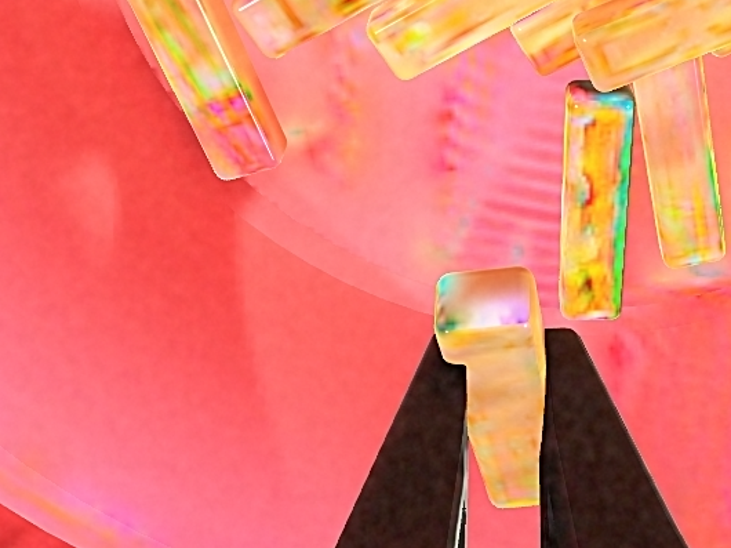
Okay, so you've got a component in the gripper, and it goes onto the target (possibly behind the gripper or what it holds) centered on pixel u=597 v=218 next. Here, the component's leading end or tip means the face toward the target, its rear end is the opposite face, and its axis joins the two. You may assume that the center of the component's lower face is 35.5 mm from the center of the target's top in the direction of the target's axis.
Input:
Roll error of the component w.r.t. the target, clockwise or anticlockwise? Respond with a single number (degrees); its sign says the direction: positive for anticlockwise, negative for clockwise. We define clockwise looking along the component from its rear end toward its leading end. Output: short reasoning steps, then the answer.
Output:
Across its leading end, its midline runs from (465, 373) to (552, 365)
Matched to the target, that would run from (465, 370) to (552, 368)
So it's rolled about 8° anticlockwise
Final answer: +8
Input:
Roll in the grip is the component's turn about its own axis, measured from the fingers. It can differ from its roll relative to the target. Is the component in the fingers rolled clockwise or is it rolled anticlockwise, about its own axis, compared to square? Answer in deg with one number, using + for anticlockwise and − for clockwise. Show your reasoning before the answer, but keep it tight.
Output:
Across its leading end, its midline runs from (465, 373) to (552, 365)
Square in the fingers, that would run from (465, 370) to (552, 368)
So it's rolled about 9° anticlockwise
Final answer: +9
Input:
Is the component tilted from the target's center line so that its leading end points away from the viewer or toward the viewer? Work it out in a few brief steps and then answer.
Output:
Leading end at (508, 369)
10 mm back along its center line: (510, 457)
If it were straight, that would be at (510, 438)
The difference has a component of 22.8 px away from the viewer
At about 7.59 px/mm, that's 22.8 / 7.59 = 3.0 mm
Its rear end leans asin(3.0 / 10) = 17° that way, so its leading end points toward the viewer
Final answer: Toward
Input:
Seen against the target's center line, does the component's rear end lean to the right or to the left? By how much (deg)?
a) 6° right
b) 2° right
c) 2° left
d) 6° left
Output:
c
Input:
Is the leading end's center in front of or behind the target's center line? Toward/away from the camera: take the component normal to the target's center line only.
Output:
In front
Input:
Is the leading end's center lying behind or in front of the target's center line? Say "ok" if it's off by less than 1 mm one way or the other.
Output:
In front
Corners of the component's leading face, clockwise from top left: (433, 267), (532, 257), (567, 448), (490, 455)
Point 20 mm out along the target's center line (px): (612, 305)
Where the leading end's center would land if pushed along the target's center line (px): (504, 197)
